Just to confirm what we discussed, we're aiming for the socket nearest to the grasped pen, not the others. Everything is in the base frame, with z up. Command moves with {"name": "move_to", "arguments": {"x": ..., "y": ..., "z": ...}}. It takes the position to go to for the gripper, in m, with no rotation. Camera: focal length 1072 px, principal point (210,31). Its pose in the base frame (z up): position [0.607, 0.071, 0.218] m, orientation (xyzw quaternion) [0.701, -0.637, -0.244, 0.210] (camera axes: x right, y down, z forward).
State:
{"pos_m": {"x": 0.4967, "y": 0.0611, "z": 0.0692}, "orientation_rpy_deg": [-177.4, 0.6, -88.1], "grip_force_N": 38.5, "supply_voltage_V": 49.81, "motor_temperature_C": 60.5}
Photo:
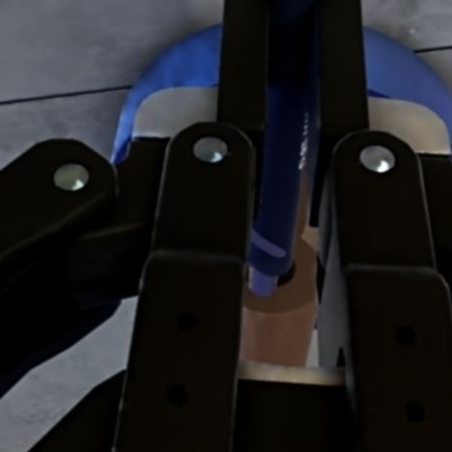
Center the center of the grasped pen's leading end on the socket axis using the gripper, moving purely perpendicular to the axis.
{"name": "move_to", "arguments": {"x": 0.4967, "y": 0.0593, "z": 0.0567}}

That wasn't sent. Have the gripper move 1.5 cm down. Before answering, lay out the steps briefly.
Now at {"x": 0.4967, "y": 0.0611, "z": 0.0692}
Move by {"x": 0.0000, "y": 0.0000, "z": -0.0150}
x: 0.4967 + 0.0000 = 0.4967
y: 0.0611 + 0.0000 = 0.0611
z: 0.0692 - 0.0150 = 0.0542
Final answer: {"name": "move_to", "arguments": {"x": 0.4967, "y": 0.0611, "z": 0.0542}}
